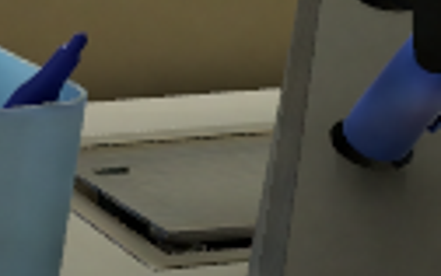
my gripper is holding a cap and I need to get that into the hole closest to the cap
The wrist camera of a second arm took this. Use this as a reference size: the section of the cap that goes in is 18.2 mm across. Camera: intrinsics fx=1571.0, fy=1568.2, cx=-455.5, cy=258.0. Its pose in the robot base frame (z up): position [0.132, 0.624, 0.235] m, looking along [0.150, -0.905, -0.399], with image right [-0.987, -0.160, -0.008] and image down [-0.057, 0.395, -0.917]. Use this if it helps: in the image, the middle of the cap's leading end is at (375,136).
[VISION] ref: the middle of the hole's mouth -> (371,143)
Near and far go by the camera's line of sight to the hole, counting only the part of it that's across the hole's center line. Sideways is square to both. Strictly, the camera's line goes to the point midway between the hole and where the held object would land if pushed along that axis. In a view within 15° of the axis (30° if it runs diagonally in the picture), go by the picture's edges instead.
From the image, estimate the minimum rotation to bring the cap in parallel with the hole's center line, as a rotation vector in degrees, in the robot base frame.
[8, 5, -2]

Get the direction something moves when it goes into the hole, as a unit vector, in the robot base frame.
[0.05, -0.42, -0.91]

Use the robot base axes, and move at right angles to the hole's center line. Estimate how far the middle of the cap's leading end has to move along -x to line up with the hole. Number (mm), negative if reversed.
2

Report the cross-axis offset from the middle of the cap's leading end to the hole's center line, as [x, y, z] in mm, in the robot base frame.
[-2.0, -3.8, 1.7]

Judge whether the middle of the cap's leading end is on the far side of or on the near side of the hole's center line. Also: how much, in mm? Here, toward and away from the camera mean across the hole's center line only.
Near side, 5 mm

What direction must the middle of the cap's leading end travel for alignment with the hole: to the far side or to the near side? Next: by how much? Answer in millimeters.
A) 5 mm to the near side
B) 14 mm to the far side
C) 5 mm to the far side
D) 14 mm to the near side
C

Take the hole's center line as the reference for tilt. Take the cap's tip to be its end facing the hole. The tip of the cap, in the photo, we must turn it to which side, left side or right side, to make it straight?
right

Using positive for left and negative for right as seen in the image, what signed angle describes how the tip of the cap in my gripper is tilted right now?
9°
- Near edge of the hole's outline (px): (359,166)
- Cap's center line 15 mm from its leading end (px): (403,101)
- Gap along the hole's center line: 6 mm
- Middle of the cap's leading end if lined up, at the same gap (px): (380,126)
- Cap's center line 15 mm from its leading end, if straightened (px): (396,95)
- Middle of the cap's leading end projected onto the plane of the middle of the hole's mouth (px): (367,153)
